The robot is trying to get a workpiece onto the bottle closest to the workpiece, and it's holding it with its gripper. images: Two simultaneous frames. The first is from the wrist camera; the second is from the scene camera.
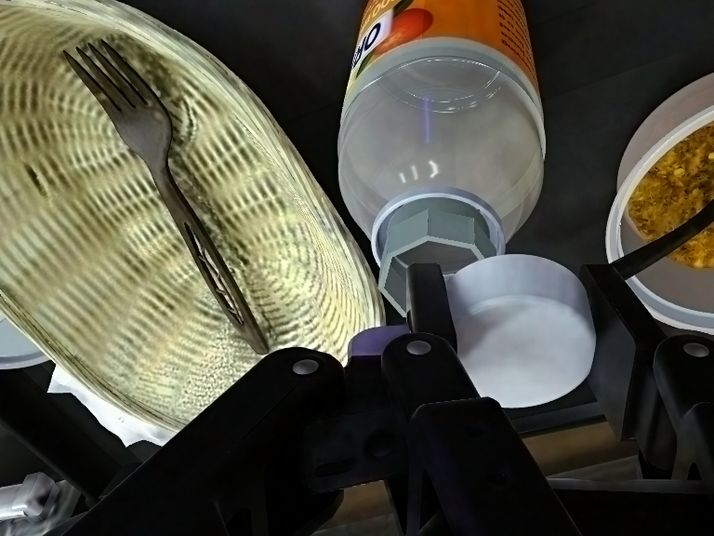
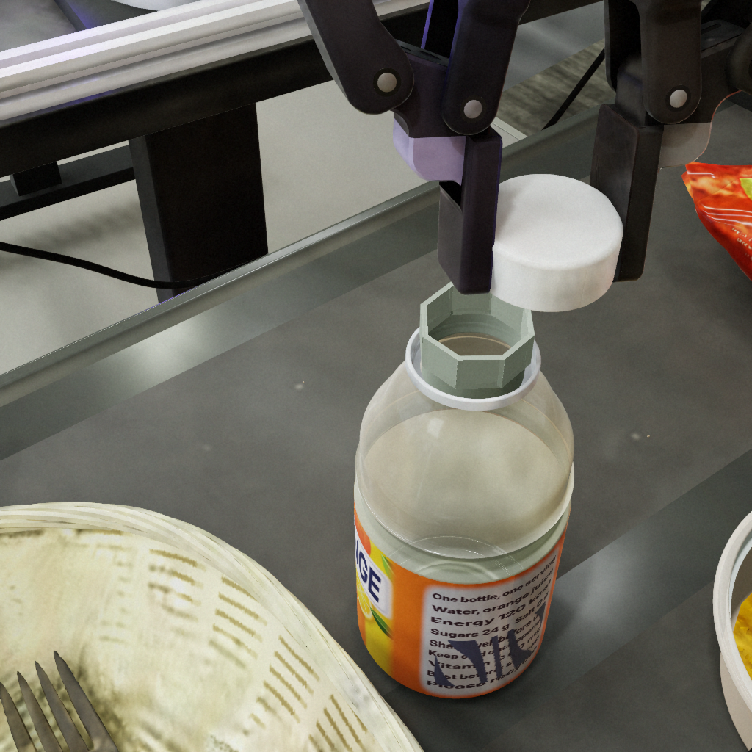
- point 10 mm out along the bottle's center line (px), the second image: (480, 288)
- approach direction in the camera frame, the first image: [0.08, -0.65, 0.75]
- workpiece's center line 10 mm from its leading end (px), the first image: (513, 345)
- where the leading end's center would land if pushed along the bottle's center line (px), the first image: (505, 275)
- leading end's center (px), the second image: (542, 262)
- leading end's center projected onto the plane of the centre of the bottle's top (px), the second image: (536, 300)
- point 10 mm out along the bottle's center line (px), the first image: (437, 312)
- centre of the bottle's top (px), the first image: (437, 283)
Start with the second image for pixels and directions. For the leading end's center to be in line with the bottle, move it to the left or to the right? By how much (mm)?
left, 13 mm
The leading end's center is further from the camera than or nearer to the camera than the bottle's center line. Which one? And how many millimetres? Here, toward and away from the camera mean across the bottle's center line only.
further, 9 mm
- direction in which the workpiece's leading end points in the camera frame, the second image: [-0.02, 0.68, 0.74]
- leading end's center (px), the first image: (509, 312)
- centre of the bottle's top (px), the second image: (477, 318)
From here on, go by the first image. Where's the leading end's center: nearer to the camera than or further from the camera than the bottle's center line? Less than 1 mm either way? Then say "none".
nearer
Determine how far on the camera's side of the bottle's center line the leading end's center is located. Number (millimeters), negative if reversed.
1
